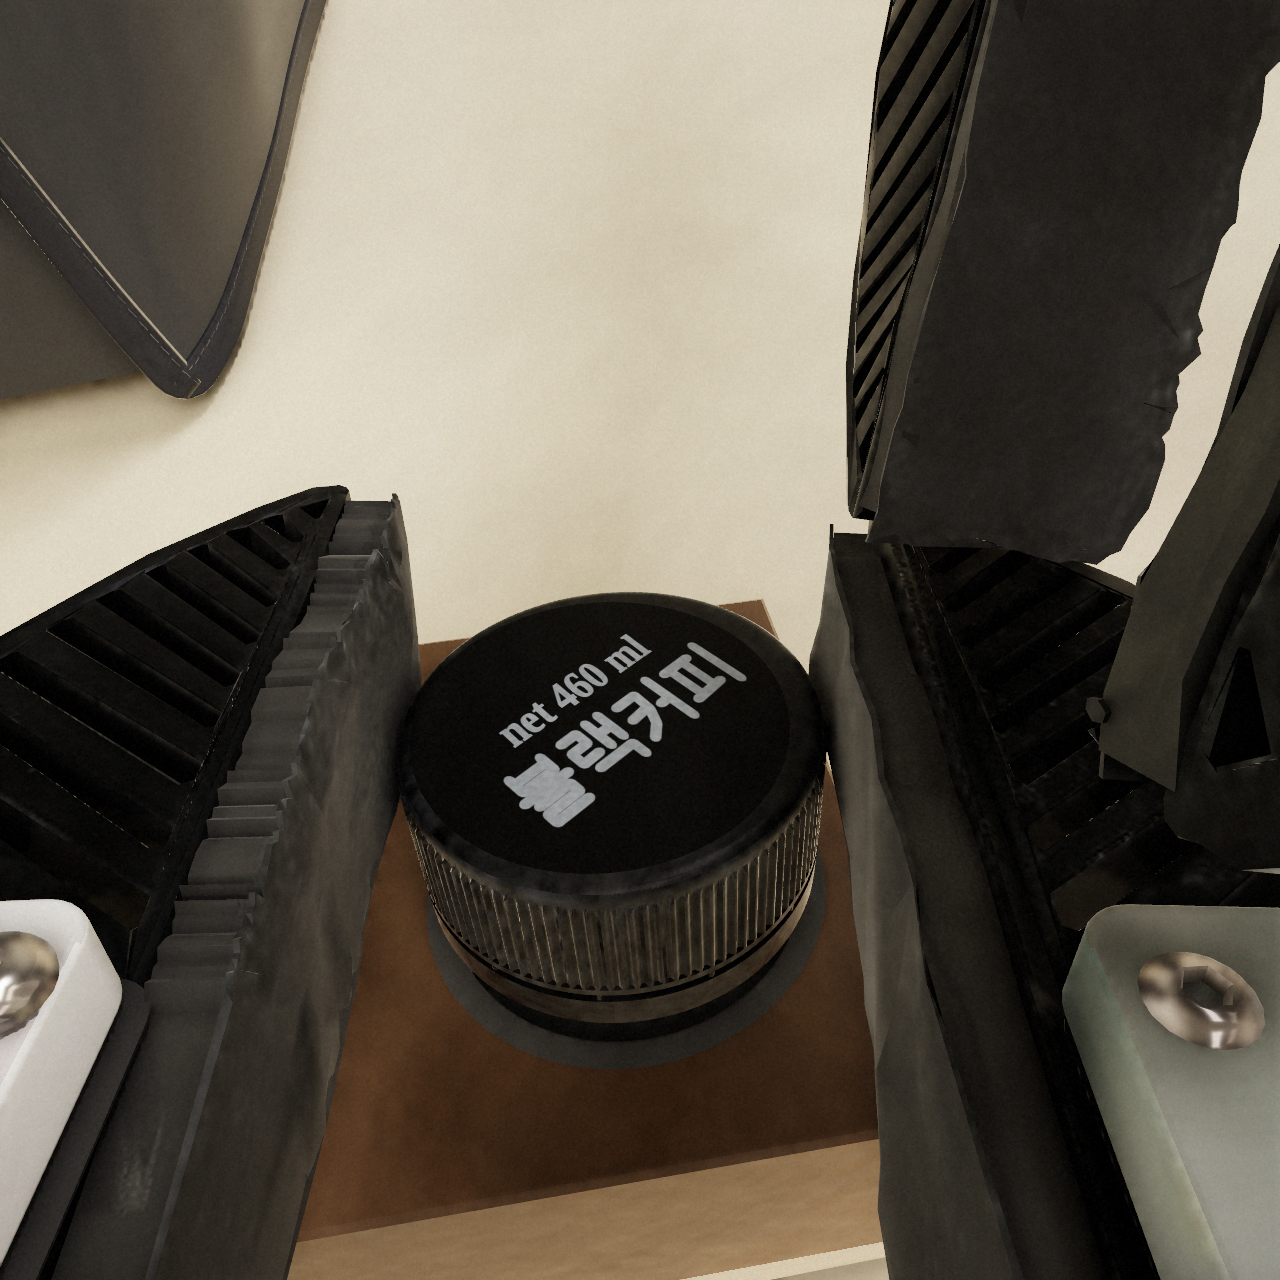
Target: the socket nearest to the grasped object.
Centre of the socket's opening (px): (627, 882)
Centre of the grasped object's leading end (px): (622, 850)
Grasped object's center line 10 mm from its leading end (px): (618, 785)
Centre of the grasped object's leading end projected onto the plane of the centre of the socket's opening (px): (630, 937)
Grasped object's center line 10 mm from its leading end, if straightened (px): (617, 784)

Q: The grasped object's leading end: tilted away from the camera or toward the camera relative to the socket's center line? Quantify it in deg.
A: 1 deg away

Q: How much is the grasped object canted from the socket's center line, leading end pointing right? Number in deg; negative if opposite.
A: 0

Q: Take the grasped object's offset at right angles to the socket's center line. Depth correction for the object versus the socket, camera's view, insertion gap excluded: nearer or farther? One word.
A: farther

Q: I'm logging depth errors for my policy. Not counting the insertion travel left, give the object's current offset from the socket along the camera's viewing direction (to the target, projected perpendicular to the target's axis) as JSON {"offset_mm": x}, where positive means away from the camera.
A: {"offset_mm": -7.7}
